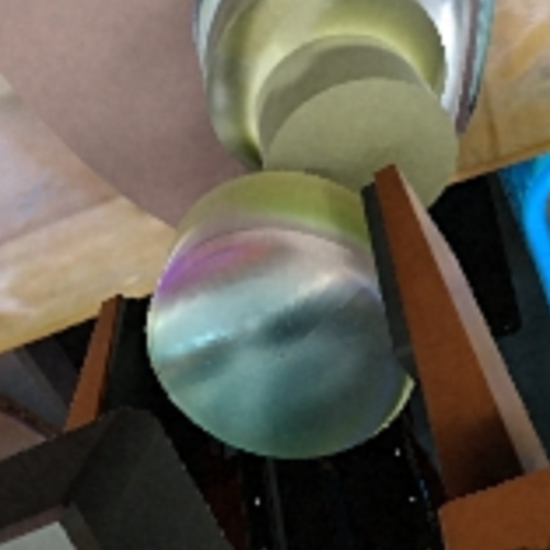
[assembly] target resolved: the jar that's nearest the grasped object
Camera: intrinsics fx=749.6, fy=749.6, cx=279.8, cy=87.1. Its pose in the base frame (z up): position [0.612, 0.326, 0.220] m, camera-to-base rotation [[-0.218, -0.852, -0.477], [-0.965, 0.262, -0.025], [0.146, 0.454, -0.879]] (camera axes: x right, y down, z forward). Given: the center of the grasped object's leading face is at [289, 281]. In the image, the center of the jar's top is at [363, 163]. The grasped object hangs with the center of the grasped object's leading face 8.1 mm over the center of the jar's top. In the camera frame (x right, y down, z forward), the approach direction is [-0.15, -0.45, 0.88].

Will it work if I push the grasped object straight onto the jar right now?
Not yet. Tilt the grasped object's tail end 10° right and 12° away from the camera, pivoting on its leading end. Move the grasped object 21.1 mm right and 15.7 mm towards the camera. Then guide it straight on.
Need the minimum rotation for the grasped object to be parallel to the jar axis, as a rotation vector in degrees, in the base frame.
[11, -11, 0]
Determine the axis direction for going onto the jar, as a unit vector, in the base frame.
[0.00, 0.00, -1.00]
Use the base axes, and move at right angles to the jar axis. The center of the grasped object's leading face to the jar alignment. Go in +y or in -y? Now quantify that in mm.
-y, 20.1 mm
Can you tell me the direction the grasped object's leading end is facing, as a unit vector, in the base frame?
[-0.19, -0.19, -0.96]
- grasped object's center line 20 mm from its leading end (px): [280, 347]
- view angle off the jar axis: 36°
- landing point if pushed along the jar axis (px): [282, 254]
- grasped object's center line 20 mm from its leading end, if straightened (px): [307, 360]
